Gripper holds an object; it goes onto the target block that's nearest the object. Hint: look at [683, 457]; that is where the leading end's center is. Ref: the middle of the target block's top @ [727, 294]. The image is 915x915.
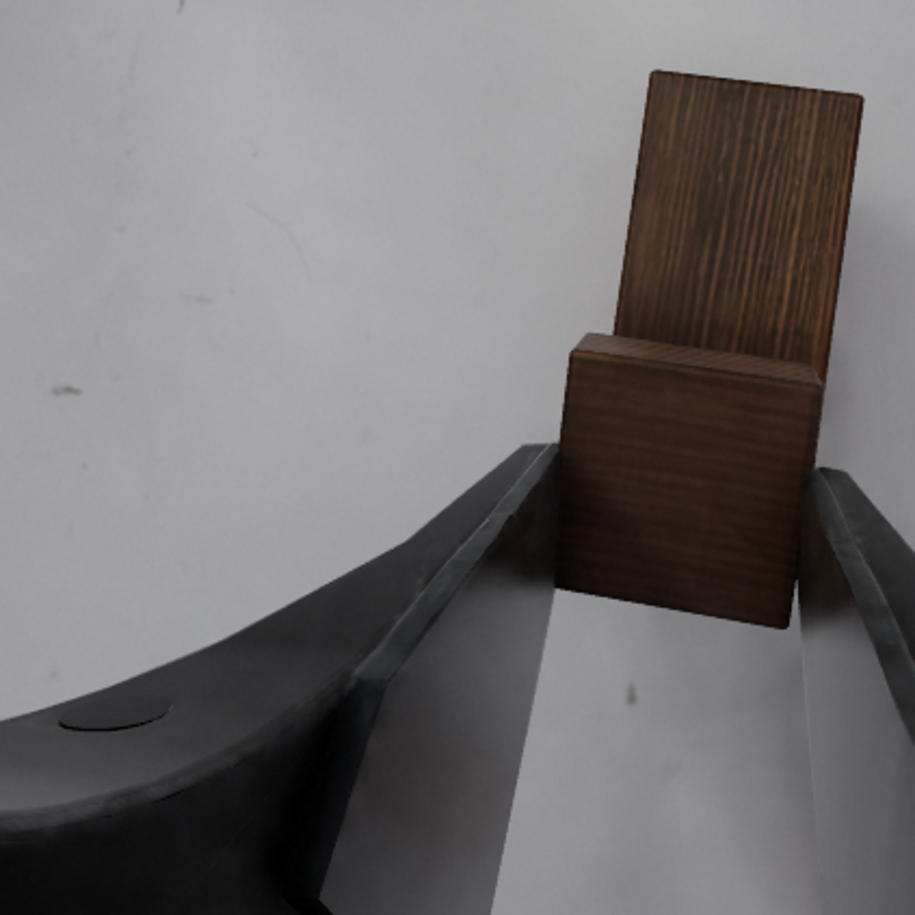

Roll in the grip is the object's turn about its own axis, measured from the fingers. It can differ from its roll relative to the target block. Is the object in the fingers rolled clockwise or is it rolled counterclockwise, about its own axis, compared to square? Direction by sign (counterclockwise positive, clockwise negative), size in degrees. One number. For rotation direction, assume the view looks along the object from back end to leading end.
-6
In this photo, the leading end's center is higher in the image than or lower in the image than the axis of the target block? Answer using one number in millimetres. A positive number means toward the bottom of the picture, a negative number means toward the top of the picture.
21.6
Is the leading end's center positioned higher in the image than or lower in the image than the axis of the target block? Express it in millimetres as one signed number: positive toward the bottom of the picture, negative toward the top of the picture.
21.6
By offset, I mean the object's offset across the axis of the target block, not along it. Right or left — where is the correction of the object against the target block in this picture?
Right
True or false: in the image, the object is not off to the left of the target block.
False
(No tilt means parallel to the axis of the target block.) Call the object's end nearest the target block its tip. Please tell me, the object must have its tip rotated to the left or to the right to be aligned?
To the left.
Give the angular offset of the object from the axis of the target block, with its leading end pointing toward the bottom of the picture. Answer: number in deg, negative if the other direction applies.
-8
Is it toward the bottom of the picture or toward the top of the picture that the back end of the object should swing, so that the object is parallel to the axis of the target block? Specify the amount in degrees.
8 degrees up
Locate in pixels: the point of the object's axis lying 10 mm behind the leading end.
[680, 479]
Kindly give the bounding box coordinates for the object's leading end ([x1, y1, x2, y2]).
[559, 330, 815, 585]
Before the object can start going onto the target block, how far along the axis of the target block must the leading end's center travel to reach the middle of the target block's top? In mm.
Can't tell exactly from nearly end-on: about 2 to 18 mm. A side view would help.
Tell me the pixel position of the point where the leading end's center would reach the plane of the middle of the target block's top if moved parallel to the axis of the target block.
[682, 450]
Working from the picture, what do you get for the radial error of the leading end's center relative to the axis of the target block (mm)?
22.5
